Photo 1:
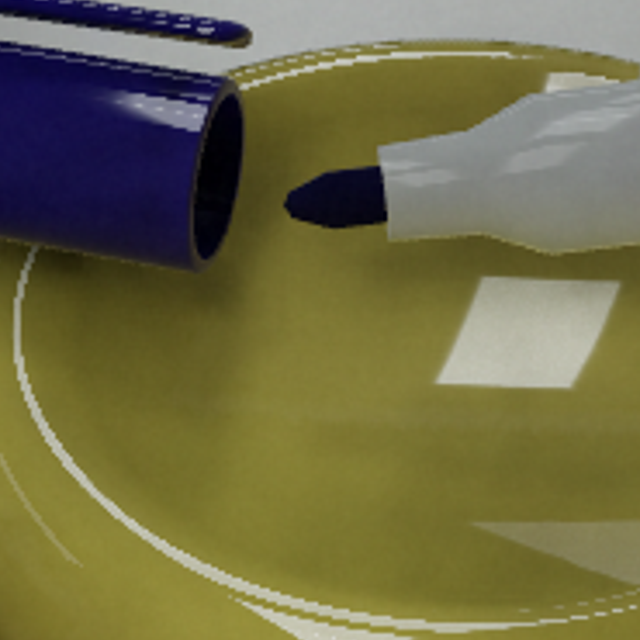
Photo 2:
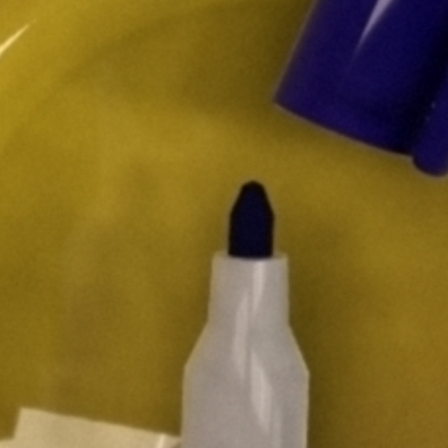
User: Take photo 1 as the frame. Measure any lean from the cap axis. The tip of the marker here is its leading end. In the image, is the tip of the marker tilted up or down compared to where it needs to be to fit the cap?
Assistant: down
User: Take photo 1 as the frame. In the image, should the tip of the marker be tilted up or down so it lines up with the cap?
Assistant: up
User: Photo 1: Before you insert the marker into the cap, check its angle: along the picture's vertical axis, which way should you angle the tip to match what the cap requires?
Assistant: Up
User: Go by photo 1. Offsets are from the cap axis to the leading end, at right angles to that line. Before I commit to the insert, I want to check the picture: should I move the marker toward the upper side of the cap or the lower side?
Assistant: Move it toward the upper side in the picture.
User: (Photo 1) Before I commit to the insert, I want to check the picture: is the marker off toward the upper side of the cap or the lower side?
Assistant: It's off toward the lower side in the picture.
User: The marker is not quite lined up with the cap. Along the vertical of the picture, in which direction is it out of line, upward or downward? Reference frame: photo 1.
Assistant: Downward
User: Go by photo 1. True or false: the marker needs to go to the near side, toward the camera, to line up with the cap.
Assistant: False
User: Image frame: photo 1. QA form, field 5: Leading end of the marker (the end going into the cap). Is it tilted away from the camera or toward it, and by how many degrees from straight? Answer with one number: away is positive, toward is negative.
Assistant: -13°
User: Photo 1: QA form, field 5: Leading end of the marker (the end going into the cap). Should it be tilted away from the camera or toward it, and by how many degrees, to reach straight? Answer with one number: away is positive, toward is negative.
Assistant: 13°
